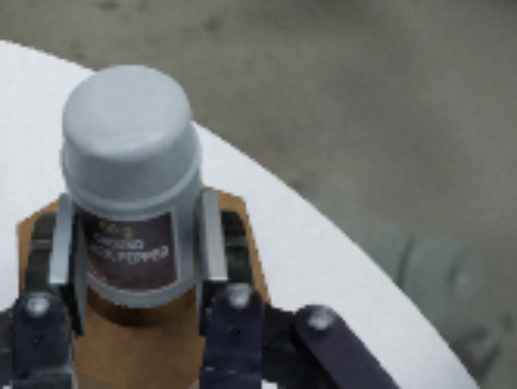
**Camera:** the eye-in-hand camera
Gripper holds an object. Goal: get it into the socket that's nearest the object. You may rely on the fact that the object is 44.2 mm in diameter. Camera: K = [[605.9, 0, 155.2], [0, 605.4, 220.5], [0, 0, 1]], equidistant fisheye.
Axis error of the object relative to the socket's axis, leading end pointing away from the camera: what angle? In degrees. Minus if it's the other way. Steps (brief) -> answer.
Leading end at [142, 248]
50 mm back along its center line: [131, 153]
If it were straight, that would be at [143, 155]
The difference has a component of 1.7 px away from the camera
At about 2.98 px/mm, that's 1.7 / 2.98 = 0.6 mm
Its upper end leans asin(0.6 / 50) = 1° that way, so its leading end points toward the camera
Answer: -1
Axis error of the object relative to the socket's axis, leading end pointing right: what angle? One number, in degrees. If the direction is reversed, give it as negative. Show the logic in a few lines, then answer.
Leading end at [142, 248]
50 mm back along its center line: [131, 153]
If it were straight, that would be at [143, 155]
The difference has a component of 11.7 px left
At about 3.79 px/mm, that's 11.7 / 3.79 = 3.1 mm
Its upper end leans asin(3.1 / 50) = 4° that way, so its leading end points right
Answer: 4
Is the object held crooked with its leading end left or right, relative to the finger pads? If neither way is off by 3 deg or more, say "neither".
neither
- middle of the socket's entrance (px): [140, 268]
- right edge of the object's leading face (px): [208, 245]
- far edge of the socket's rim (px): [140, 214]
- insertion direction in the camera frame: [-0.02, 0.53, 0.85]
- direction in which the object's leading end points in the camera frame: [0.04, 0.54, 0.84]
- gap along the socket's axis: 14.7 mm
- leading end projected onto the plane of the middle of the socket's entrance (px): [142, 268]
